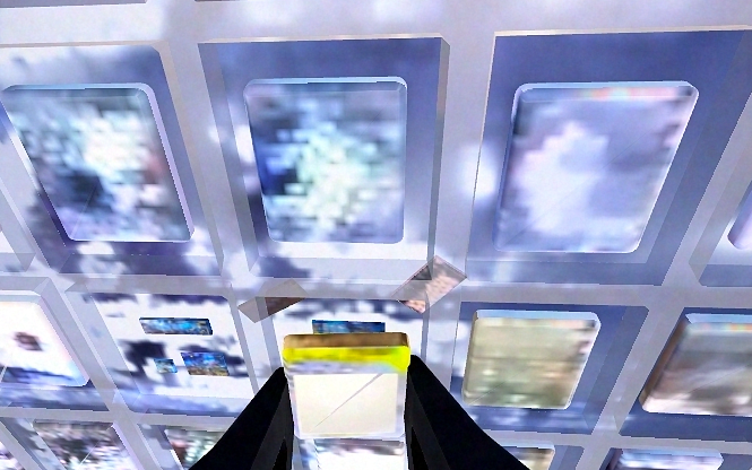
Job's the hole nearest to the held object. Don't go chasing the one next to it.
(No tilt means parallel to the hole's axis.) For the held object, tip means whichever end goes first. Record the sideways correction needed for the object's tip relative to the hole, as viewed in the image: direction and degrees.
Right, 5°
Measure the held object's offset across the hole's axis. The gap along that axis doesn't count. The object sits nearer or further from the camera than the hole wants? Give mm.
Nearer, 0.7 mm.
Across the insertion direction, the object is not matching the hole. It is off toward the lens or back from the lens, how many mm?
Toward the lens, 0.7 mm.
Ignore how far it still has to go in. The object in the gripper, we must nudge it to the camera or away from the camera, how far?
Away from the camera, 0.7 mm.
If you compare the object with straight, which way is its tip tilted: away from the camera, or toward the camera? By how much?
Away from the camera, 2 degrees
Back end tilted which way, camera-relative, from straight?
Toward the camera.
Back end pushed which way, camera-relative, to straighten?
Away from the camera.
